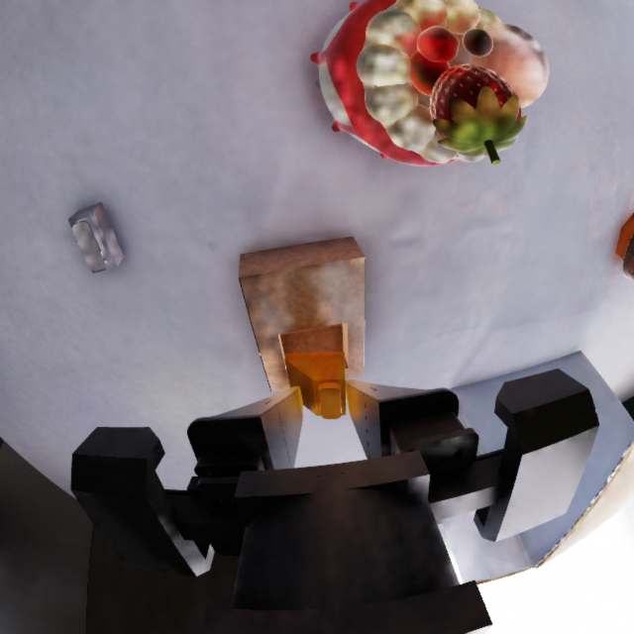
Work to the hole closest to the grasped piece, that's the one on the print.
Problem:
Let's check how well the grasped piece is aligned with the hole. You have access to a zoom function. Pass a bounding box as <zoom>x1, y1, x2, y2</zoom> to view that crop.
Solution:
<zoom>250, 300, 380, 430</zoom>
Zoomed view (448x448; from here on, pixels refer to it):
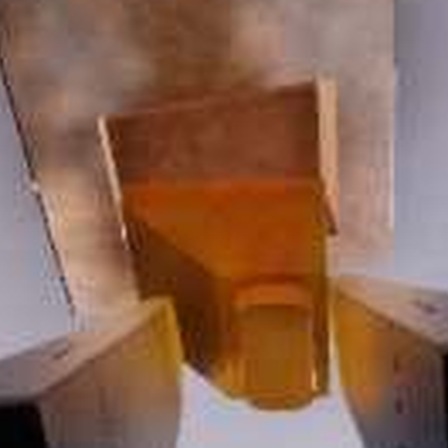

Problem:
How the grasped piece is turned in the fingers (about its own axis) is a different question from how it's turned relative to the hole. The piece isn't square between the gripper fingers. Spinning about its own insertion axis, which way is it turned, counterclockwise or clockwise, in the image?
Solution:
clockwise

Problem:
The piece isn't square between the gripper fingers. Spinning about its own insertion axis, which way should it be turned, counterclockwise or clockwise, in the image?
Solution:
counterclockwise

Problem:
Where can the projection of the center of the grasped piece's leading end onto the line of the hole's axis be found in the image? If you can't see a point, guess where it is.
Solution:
(230, 198)

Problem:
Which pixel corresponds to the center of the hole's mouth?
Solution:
(227, 181)

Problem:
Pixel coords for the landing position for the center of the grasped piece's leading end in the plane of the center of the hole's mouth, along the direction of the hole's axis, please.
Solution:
(227, 232)

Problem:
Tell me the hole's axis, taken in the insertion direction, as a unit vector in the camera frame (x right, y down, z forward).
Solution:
[-0.16, -0.62, 0.76]

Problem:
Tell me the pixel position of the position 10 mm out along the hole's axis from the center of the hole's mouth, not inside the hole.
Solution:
(237, 227)

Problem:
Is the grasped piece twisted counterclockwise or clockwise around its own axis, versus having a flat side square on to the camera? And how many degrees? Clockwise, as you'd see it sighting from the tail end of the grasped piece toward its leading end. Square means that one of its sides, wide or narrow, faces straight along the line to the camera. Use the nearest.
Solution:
6° counterclockwise

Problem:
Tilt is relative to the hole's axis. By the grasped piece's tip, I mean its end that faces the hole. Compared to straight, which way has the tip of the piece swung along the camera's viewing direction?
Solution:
Away from the camera

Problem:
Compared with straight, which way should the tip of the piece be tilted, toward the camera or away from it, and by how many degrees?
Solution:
Toward the camera, 3°

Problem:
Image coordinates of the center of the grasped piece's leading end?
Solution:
(230, 249)

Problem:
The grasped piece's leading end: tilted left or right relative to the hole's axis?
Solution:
right

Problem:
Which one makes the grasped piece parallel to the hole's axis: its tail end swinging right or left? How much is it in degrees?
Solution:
11° right

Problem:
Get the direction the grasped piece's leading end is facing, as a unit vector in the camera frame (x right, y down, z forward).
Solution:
[0.04, -0.62, 0.78]

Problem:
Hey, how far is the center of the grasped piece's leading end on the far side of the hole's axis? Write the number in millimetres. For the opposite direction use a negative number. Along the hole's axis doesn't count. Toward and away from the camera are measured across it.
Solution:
11.9

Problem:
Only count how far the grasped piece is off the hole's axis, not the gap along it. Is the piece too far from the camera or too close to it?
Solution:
Too far from the camera, by 11.9 mm.

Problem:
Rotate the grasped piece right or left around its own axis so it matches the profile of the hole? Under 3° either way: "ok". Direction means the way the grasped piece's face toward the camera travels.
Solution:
ok

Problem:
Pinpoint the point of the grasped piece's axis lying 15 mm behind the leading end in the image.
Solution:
(226, 321)
